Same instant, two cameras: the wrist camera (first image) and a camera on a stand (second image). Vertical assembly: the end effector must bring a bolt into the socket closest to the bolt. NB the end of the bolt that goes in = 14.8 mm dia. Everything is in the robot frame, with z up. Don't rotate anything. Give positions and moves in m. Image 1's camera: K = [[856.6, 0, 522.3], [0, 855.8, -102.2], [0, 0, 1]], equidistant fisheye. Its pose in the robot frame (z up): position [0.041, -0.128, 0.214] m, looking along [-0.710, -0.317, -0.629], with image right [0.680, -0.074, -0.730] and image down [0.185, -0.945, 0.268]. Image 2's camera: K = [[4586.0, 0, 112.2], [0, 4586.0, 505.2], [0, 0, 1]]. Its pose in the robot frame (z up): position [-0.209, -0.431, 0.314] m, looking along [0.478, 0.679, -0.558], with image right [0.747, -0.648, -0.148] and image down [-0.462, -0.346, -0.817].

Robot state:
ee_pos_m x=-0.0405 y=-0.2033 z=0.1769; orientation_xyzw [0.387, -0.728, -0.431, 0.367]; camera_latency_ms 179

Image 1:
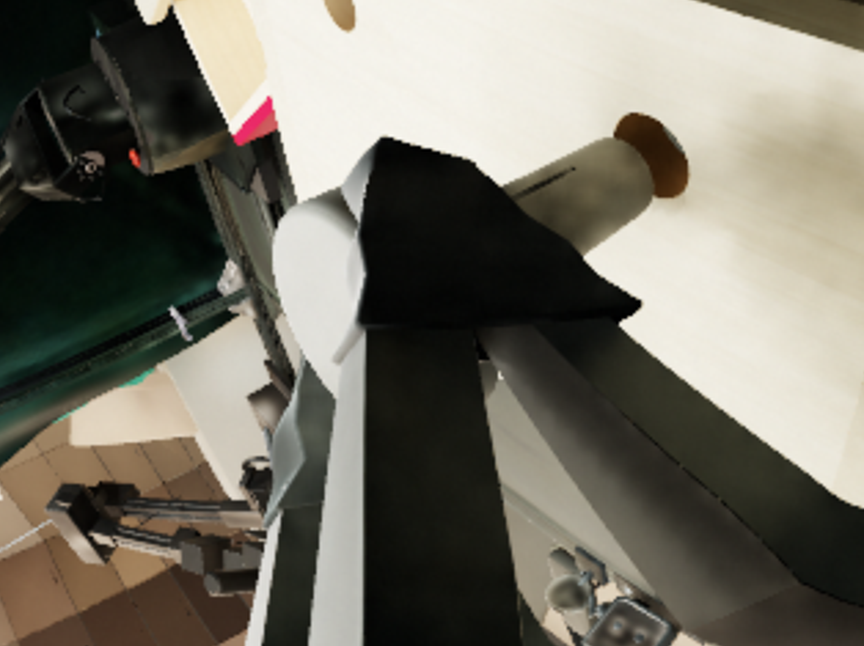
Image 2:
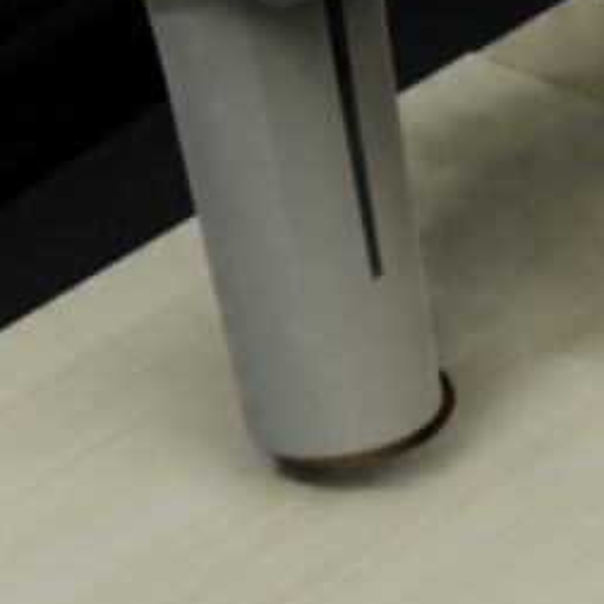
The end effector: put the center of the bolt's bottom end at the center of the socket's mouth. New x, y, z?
x=-0.0363 y=-0.1989 z=0.1738
